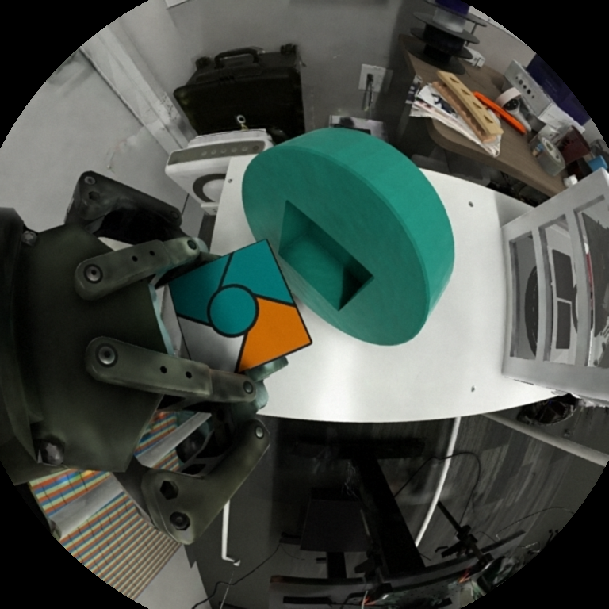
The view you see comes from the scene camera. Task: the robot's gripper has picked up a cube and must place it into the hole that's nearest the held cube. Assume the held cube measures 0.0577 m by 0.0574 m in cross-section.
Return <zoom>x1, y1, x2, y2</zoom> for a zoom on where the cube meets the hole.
<zoom>120, 170, 400, 450</zoom>
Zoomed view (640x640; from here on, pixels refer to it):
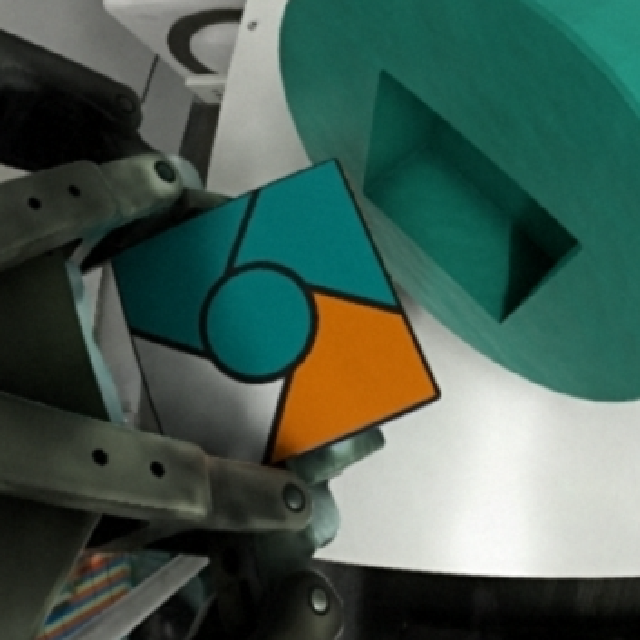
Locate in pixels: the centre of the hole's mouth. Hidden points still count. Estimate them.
[449, 213]
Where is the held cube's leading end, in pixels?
[388, 299]
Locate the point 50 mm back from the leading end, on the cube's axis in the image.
[211, 373]
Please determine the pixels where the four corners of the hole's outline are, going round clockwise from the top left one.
[380, 66], [584, 247], [499, 324], [362, 193]
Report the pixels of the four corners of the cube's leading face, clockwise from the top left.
[337, 153], [444, 397], [426, 406], [354, 239]
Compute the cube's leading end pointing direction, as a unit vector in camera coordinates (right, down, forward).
[0.91, -0.38, 0.13]
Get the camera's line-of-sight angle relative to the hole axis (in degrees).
62°
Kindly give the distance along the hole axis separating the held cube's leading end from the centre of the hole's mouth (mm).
28.2 mm
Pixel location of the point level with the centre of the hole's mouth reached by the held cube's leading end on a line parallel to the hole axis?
[460, 232]
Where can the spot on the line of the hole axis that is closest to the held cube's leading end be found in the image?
[375, 279]
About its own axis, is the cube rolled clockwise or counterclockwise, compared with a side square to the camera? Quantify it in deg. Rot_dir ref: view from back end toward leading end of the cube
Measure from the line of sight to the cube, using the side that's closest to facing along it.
Counterclockwise, 12°
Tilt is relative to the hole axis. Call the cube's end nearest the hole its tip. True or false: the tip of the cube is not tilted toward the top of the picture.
True
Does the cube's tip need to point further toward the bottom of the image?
No
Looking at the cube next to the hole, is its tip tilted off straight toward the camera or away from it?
Its tip is tilted off toward the camera.
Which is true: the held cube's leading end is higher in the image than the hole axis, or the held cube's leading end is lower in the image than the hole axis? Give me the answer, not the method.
Lower
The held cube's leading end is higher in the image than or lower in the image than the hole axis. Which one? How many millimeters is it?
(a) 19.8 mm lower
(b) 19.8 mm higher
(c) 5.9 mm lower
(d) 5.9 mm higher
c
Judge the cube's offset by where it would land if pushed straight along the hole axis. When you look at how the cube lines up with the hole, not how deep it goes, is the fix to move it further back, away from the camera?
No
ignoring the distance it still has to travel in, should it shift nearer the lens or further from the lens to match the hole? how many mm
nearer the lens, 3.2 mm
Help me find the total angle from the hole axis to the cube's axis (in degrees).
24°
